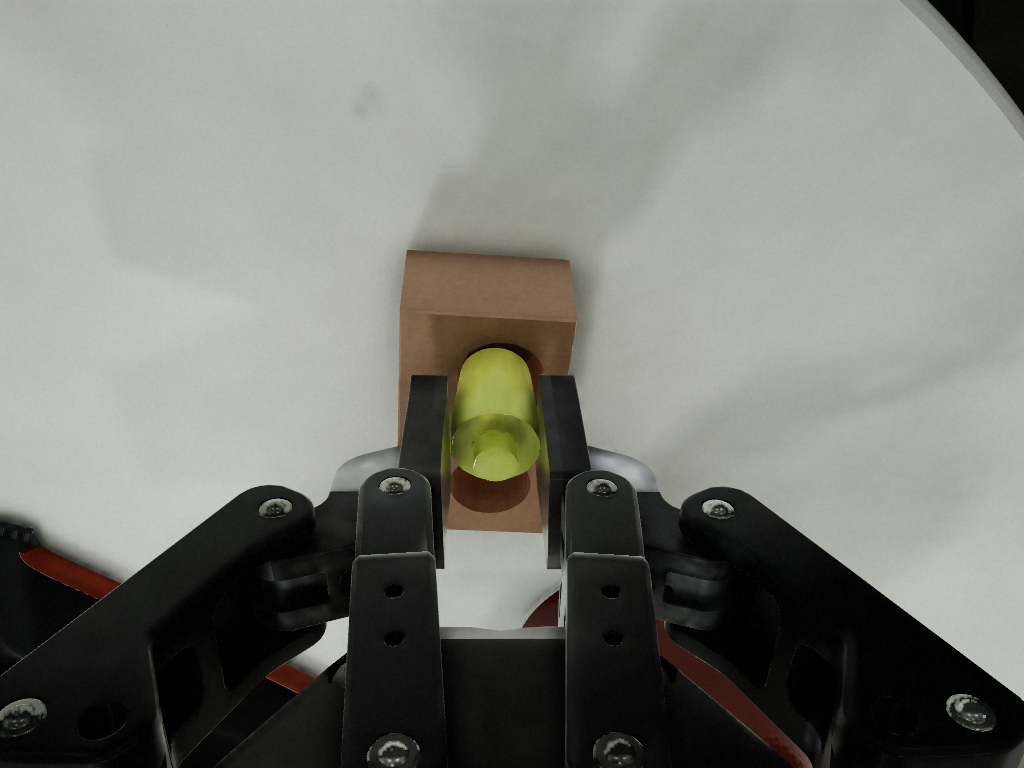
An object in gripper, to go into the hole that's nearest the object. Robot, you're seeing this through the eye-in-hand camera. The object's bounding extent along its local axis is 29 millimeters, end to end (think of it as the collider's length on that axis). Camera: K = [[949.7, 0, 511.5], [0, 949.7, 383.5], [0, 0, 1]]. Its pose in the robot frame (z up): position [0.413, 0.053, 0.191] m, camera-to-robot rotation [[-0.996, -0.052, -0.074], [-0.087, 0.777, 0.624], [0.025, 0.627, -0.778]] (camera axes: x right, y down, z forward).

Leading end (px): [494, 375]
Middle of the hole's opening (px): [500, 379]
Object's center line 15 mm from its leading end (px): [495, 419]
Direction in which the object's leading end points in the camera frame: [-0.02, -0.62, 0.79]
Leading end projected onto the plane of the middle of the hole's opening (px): [494, 368]
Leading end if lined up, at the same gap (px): [501, 386]
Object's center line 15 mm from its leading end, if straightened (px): [495, 420]
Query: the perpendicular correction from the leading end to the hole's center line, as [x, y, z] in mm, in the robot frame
[-1.6, 3.0, 0.0]
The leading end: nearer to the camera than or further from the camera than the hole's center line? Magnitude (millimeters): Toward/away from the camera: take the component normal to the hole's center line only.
3 mm nearer
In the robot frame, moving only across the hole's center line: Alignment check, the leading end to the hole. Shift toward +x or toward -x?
-x
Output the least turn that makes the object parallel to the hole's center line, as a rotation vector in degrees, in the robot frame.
[-1, 0, 0]
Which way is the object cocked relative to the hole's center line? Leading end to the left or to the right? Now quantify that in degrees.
0°
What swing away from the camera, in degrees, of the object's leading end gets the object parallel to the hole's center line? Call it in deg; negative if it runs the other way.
-1
